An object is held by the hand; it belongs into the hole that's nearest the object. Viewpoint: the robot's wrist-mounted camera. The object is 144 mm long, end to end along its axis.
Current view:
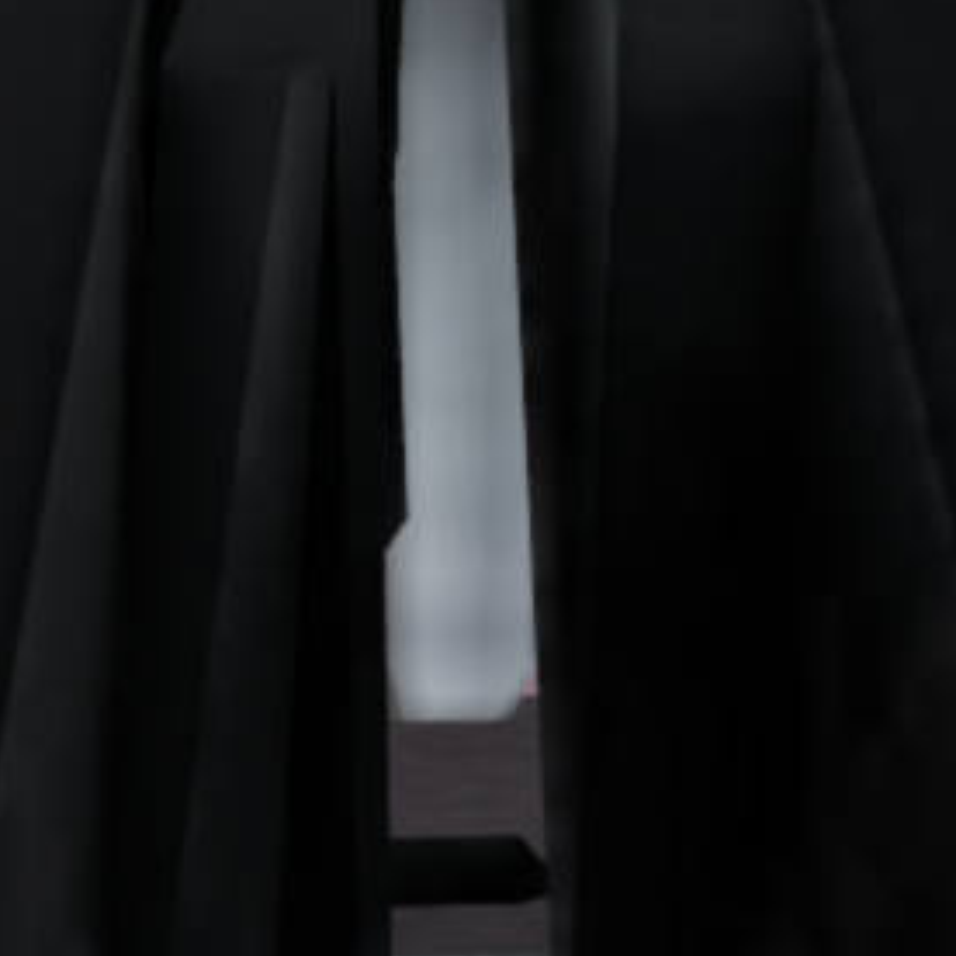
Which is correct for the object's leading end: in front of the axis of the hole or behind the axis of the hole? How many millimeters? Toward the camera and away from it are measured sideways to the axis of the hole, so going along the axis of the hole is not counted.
Behind, 0.2 mm
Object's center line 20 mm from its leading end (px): [441, 169]
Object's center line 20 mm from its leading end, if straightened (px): [433, 160]
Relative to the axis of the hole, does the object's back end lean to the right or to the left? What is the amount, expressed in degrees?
Right, 1 degree
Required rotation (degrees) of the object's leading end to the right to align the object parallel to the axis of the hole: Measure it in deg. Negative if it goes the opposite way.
1
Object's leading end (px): [438, 698]
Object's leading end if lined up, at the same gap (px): [420, 701]
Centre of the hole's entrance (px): [422, 870]
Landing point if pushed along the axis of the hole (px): [440, 867]
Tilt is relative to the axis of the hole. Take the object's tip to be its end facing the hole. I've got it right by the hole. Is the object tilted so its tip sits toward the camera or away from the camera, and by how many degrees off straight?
Tip away from the camera, 3°
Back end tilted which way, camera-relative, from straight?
Toward the camera.
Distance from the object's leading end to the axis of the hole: 0.7 mm
